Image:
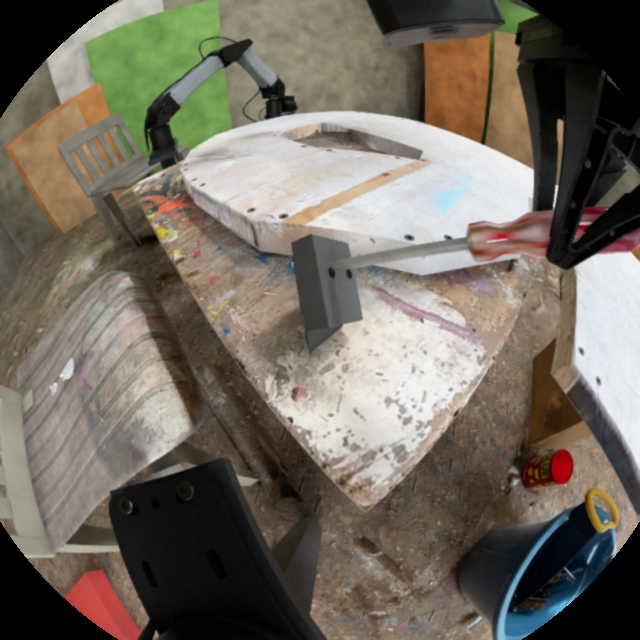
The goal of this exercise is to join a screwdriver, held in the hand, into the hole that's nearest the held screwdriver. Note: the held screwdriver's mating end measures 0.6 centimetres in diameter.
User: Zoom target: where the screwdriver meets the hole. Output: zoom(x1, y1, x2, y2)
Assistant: zoom(300, 220, 400, 320)
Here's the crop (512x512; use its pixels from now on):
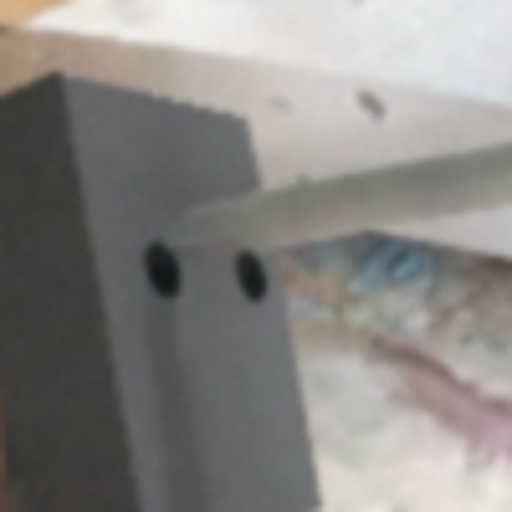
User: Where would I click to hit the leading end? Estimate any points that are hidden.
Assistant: (165, 240)
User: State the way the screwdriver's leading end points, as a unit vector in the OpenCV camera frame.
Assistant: [-0.84, 0.08, 0.53]
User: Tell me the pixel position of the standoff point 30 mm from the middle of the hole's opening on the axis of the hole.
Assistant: (408, 198)
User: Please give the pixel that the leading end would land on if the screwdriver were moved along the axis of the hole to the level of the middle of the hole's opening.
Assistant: (146, 246)
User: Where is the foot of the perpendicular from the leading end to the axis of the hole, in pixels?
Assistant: (182, 264)
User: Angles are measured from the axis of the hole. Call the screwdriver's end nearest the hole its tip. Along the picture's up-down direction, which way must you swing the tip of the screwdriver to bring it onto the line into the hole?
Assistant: Downward
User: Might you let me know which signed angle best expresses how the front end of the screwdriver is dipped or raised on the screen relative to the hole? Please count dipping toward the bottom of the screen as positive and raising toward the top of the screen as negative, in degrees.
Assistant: -5°
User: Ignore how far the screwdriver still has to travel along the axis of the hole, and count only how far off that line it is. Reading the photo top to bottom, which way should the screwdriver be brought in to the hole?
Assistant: Toward the bottom
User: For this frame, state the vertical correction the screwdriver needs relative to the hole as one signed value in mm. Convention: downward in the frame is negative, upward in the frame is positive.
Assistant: -3.0 mm
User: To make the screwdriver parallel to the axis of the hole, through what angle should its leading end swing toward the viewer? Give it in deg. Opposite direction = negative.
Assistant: -5
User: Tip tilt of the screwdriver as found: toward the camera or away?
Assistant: As found, the tip is tilted 5° toward the camera.
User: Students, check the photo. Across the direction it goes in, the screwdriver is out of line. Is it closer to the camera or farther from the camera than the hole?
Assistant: Closer
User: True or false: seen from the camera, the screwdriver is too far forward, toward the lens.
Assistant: True
